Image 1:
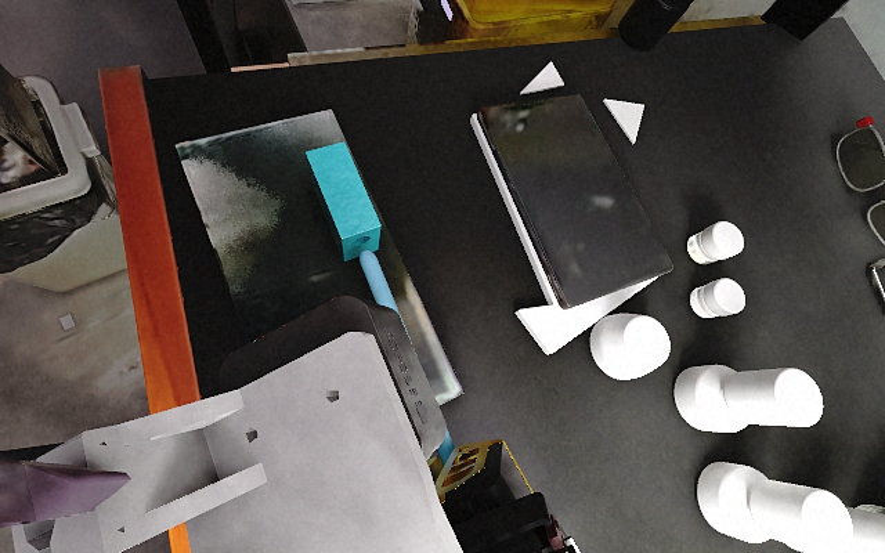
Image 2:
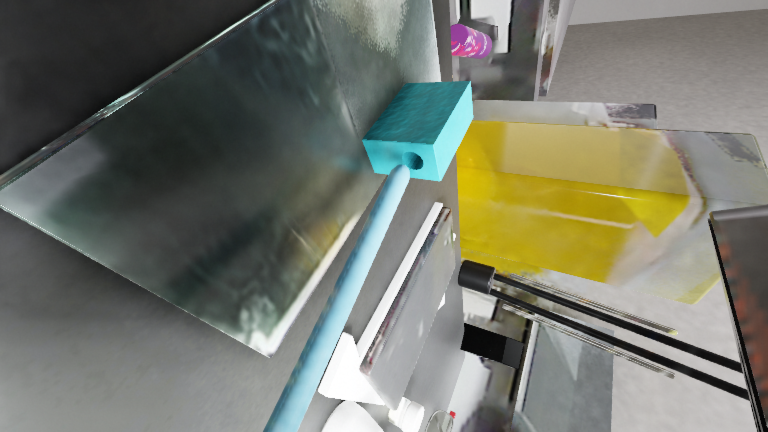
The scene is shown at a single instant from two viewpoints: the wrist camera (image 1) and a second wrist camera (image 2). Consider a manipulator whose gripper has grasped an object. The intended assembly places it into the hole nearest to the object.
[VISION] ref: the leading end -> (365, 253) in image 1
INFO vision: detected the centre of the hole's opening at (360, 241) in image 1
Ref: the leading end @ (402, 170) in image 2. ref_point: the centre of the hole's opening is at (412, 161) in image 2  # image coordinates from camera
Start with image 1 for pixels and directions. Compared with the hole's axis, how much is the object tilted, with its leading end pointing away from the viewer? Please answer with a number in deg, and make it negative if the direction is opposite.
7
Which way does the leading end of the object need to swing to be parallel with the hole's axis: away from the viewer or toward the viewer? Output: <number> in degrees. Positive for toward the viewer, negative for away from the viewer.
7
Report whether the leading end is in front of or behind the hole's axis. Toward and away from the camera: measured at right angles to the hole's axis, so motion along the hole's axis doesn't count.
Behind
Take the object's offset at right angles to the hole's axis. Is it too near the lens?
No
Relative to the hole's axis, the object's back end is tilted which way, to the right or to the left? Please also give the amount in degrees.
Left, 1°
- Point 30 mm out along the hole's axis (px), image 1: (382, 292)
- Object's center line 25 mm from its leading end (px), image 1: (382, 294)
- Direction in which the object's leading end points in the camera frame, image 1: [-0.40, -0.86, 0.31]
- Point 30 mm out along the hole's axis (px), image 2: (383, 209)
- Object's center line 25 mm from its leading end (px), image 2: (383, 210)
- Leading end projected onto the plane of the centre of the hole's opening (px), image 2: (408, 160)
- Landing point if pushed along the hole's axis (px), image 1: (360, 242)
